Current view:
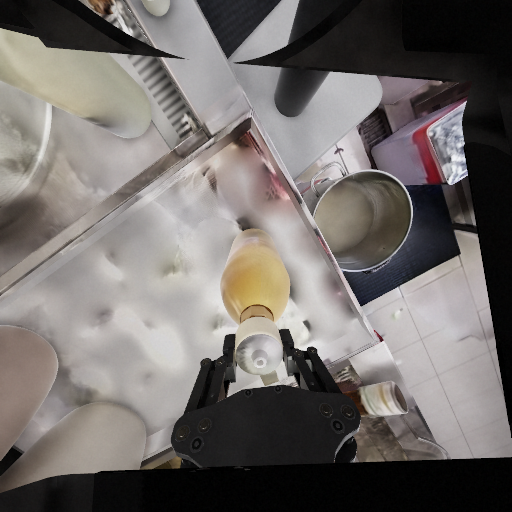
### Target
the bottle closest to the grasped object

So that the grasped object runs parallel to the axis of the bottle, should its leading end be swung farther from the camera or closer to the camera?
closer
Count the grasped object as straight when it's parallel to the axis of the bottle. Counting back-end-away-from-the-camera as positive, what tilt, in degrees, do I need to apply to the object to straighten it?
5 degrees
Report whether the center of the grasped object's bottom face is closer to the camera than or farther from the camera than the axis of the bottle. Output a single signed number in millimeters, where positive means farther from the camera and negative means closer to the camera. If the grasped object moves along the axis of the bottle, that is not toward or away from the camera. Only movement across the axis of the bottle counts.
-1.9
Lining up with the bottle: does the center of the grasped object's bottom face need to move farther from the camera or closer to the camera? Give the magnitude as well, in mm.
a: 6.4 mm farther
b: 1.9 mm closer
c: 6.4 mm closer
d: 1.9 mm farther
d
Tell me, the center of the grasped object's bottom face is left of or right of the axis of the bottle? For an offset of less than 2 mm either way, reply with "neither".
neither
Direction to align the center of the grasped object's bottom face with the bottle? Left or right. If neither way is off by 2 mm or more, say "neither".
neither
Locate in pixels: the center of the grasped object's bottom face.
(257, 335)
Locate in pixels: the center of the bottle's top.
(257, 328)
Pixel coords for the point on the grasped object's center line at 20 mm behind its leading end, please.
(259, 351)
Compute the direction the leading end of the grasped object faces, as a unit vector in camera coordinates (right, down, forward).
[-0.04, -0.21, 0.98]
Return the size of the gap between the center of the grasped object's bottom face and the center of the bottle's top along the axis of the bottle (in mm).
12.5
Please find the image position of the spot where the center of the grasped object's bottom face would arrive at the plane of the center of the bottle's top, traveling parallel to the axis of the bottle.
(256, 326)
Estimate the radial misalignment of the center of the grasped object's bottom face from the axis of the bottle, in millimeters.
1.9
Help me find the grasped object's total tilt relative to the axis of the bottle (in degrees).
5
